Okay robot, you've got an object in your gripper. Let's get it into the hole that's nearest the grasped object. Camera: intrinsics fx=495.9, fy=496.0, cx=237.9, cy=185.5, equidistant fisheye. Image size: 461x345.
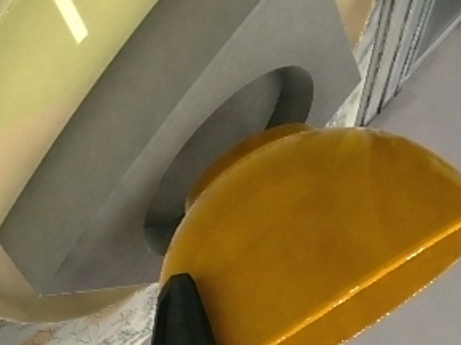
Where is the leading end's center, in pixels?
(256, 178)

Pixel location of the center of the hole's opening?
(235, 167)

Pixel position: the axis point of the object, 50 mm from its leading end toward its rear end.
(335, 302)

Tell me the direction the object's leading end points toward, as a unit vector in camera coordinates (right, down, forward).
[-0.48, -0.76, 0.44]

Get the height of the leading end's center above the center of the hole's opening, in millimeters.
10.0 mm

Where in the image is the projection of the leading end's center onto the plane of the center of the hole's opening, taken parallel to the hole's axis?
(235, 160)

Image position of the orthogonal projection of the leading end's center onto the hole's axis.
(256, 184)

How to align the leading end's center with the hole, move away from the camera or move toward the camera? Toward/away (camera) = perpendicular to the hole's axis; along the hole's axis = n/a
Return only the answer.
away

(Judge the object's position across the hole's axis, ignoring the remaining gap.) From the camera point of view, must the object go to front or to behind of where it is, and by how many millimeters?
To behind, 4.8 mm

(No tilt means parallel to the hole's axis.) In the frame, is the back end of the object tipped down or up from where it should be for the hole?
down

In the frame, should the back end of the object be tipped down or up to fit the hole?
up

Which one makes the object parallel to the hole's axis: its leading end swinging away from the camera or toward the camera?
toward

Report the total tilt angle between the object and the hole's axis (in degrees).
17 deg
